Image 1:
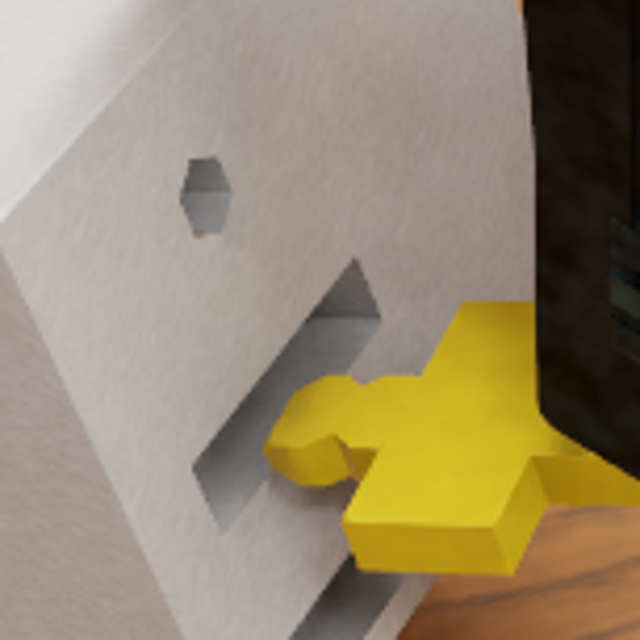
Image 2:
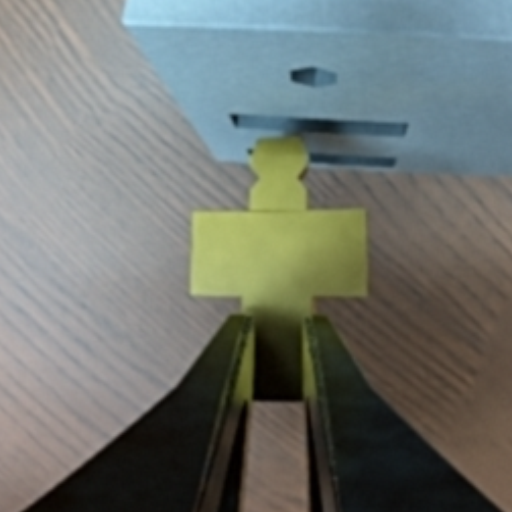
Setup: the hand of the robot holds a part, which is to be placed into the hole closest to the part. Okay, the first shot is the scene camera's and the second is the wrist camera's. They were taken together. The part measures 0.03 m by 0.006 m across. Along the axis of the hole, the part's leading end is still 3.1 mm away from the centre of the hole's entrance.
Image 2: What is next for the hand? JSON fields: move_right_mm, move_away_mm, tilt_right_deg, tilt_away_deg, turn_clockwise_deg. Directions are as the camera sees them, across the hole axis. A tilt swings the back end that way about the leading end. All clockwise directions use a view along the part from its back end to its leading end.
{"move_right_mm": 6.7, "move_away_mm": 0.2, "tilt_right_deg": -5, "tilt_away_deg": -3, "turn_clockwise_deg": 2}

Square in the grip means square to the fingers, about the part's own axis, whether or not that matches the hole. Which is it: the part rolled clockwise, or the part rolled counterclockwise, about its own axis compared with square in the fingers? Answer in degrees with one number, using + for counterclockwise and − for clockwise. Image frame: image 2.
+7

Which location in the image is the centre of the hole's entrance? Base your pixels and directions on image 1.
[291, 391]

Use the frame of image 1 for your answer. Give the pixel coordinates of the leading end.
[281, 429]

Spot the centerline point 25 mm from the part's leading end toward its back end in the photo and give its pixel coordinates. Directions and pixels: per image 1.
[531, 433]

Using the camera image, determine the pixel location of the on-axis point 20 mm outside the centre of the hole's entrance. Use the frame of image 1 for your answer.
[474, 393]

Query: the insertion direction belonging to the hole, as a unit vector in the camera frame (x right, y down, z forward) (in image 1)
[-0.87, 0.04, 0.49]

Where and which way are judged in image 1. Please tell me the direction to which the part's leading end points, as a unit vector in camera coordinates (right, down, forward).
[-0.92, 0.02, 0.40]

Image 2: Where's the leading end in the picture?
[280, 138]

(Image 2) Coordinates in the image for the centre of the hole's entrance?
[318, 125]

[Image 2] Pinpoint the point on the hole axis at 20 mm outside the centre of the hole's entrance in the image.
[309, 235]

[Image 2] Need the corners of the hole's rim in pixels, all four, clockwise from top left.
[228, 113], [409, 123], [404, 137], [235, 127]

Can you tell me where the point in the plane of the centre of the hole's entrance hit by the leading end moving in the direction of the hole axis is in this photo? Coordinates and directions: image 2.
[282, 122]

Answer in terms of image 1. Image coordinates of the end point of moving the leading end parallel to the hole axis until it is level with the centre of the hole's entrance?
[253, 429]
